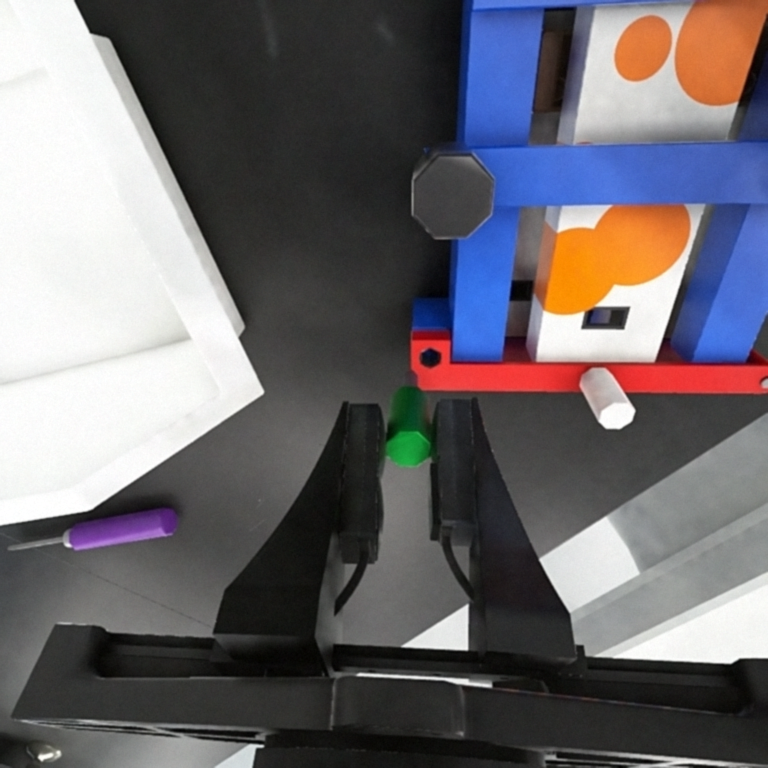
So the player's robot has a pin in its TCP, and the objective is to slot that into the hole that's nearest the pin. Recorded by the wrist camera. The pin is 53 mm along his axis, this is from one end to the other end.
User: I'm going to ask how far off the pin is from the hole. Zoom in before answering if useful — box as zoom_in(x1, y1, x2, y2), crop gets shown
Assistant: zoom_in(350, 320, 450, 420)
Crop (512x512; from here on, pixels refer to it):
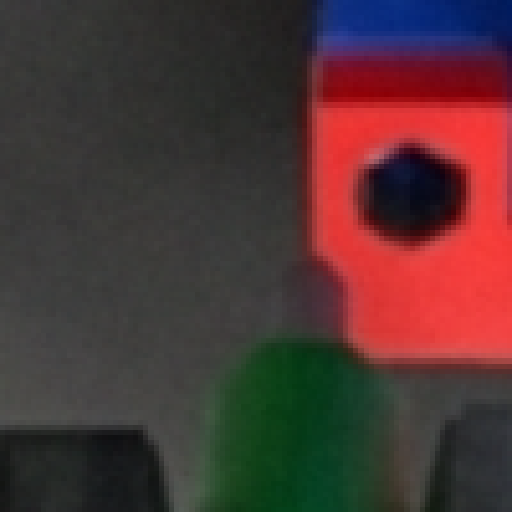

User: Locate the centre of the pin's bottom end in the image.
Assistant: (312, 267)

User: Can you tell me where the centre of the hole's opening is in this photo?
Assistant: (411, 194)

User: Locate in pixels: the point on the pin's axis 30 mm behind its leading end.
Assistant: (305, 465)

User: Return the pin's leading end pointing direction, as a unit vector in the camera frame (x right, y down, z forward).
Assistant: [0.07, -0.48, 0.88]

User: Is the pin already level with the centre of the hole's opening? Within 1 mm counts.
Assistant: no

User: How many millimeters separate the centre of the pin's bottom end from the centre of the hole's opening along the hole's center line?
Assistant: 6.5 mm

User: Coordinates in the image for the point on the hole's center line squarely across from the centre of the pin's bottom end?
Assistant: (412, 233)

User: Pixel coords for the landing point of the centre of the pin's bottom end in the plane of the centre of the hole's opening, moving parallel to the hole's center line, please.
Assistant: (314, 227)

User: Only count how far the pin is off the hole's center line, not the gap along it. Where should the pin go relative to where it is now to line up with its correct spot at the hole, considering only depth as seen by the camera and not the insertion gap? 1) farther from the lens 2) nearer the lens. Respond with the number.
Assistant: 2

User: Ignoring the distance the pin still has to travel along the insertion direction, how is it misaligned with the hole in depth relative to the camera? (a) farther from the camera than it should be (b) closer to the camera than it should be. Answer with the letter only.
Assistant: a

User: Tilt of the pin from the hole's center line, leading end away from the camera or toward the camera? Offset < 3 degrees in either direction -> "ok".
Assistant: away

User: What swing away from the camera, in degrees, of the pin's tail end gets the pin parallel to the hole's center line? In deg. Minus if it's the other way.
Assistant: 4

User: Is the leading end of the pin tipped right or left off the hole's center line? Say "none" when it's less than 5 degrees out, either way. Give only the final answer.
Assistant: none

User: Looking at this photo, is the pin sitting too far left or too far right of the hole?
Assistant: It's sitting too far left.

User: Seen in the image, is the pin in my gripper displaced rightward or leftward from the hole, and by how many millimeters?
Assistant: Leftward, 7.8 mm
